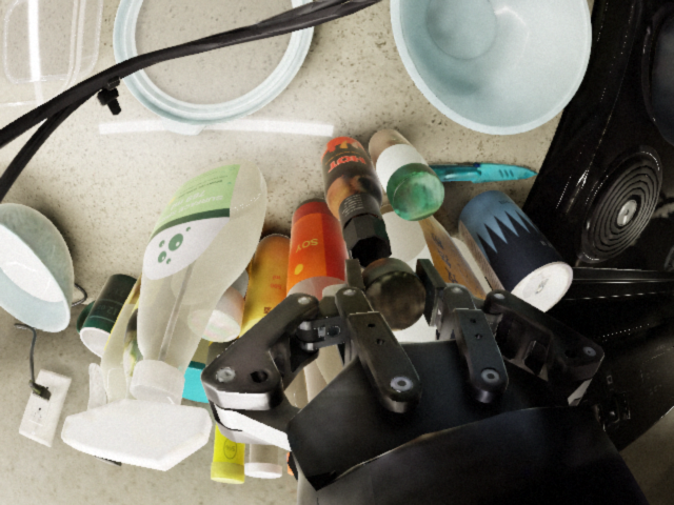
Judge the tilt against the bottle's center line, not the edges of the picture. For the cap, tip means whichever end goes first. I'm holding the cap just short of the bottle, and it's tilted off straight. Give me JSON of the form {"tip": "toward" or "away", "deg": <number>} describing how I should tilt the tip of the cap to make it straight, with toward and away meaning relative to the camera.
{"tip": "toward", "deg": 25}
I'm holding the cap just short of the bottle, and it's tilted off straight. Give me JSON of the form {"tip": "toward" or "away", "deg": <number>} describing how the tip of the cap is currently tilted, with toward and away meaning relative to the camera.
{"tip": "away", "deg": 25}
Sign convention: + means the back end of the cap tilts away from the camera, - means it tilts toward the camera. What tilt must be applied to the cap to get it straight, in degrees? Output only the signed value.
+25
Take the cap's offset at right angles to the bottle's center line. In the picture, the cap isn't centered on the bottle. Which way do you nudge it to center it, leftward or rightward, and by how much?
Leftward, 5 mm
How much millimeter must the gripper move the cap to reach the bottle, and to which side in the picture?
5 mm to the left
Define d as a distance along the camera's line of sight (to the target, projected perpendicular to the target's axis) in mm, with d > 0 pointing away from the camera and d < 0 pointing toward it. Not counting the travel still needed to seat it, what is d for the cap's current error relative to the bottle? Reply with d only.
6
